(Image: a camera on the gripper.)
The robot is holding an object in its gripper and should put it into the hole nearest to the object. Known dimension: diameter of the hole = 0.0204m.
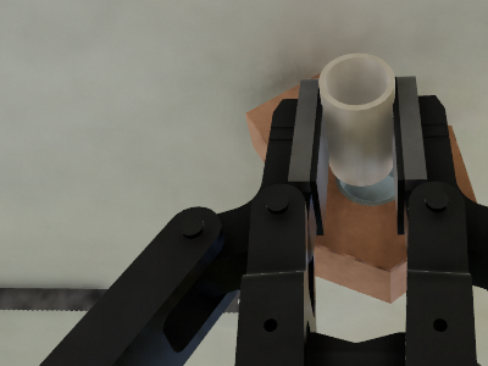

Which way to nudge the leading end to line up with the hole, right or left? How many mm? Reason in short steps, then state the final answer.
Leading end at [361, 158], hole at [372, 175]
Gap along the axis ≈ 14.9 mm
Pushed straight in, it lands at [363, 189]
Its miss has a component of 9.4 px left
Scale that way ≈ 3.22 px/mm
Offset = 9.4 / 3.22 = 2.9 mm
Final answer: right, 2.9 mm
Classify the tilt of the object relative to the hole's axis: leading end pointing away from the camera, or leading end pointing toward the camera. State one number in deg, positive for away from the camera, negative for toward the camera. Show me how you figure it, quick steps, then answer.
If it were straight, the object would be seen about 40° from end-on
It's seen about 35° from end-on
Its tail end leans 40 - 35 = 5° toward the camera, so its leading end points away from the camera
Final answer: 5
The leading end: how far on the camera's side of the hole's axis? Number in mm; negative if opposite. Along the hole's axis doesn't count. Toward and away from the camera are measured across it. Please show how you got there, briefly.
Leading end at [361, 158], hole at [372, 175]
Gap along the axis ≈ 14.9 mm
Pushed straight in, it lands at [363, 189]
Its miss has a component of 13.5 px toward the camera
Scale that way ≈ 2.56 px/mm
Offset = 13.5 / 2.56 = 5.3 mm
Final answer: 5.3
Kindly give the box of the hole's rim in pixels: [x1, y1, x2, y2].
[339, 150, 405, 202]
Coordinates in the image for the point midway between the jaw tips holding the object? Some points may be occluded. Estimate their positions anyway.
[359, 119]
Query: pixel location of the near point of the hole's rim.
[373, 202]
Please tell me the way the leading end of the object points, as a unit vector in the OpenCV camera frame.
[0.07, 0.64, 0.77]
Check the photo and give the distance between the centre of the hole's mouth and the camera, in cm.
20.0 cm
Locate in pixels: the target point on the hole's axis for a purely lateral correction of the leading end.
[370, 144]
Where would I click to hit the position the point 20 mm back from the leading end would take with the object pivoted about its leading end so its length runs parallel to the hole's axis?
[358, 110]
